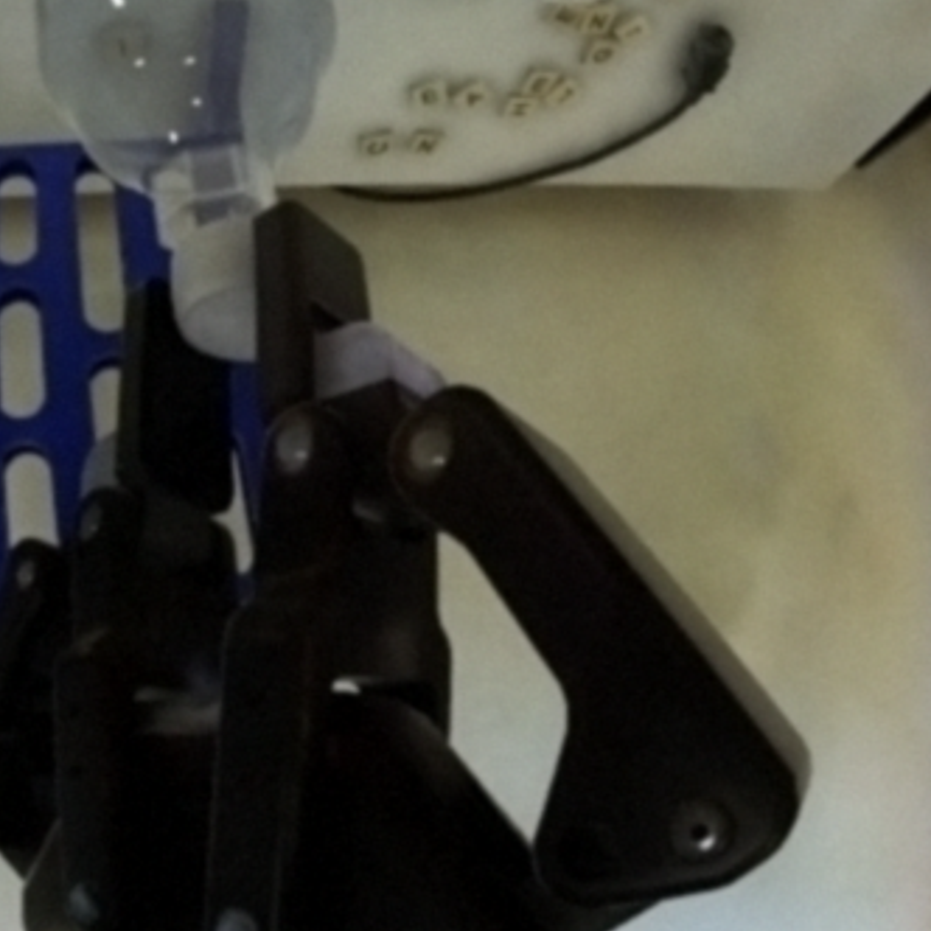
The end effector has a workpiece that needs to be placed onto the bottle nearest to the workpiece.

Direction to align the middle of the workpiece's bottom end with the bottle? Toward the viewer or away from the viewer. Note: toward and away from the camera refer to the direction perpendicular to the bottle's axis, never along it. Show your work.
Leading end at (248, 264), bottle at (217, 224)
Gap along the axis ≈ 5.2 mm
Pushed straight on, it lands at (243, 240)
Its miss has a component of 20.2 px away from the viewer
Scale that way ≈ 2.87 px/mm
Offset = 20.2 / 2.87 = 7.0 mm
=> toward
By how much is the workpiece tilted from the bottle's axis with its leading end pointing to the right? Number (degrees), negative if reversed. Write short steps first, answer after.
Leading end at (248, 264)
10 mm back along its center line: (250, 310)
If it were straight, that would be at (258, 314)
The difference has a component of 6.5 px to the left
At about 5.73 px/mm, that's 6.5 / 5.73 = 1.1 mm
Its tail end leans asin(1.1 / 10) = 6° that way, so its leading end points to the right
=> 6
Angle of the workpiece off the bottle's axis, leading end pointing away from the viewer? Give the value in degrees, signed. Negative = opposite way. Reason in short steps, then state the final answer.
Leading end at (248, 264)
10 mm back along its center line: (250, 310)
If it were straight, that would be at (258, 314)
The difference has a component of 3.5 px toward the viewer
At about 2.44 px/mm, that's 3.5 / 2.44 = 1.4 mm
Its tail end leans asin(1.4 / 10) = 8° that way, so its leading end points away from the viewer
=> 8
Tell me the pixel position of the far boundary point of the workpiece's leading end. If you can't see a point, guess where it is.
(254, 307)
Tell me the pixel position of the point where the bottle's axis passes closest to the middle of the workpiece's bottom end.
(221, 250)
